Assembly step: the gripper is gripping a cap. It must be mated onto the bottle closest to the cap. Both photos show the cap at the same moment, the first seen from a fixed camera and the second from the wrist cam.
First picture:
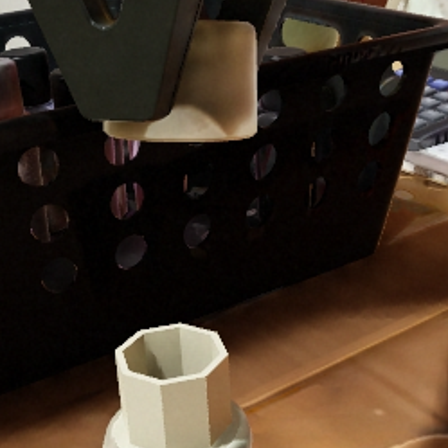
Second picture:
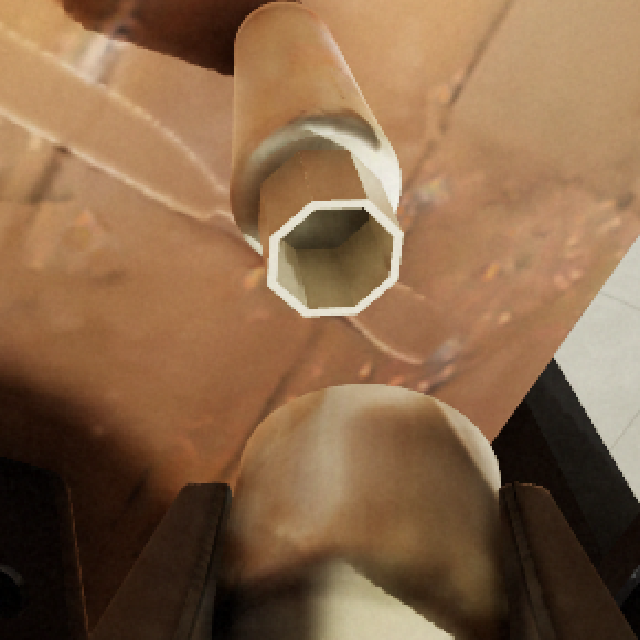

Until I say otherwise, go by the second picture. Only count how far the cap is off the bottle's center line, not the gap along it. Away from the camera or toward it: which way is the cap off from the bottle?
toward
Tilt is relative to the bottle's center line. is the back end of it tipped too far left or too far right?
left
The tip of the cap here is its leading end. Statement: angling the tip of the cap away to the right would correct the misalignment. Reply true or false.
false
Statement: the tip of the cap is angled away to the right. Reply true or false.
true
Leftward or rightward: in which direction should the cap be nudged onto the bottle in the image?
Rightward
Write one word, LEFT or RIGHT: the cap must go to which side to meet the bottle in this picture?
RIGHT
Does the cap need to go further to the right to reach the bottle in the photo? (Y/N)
Y
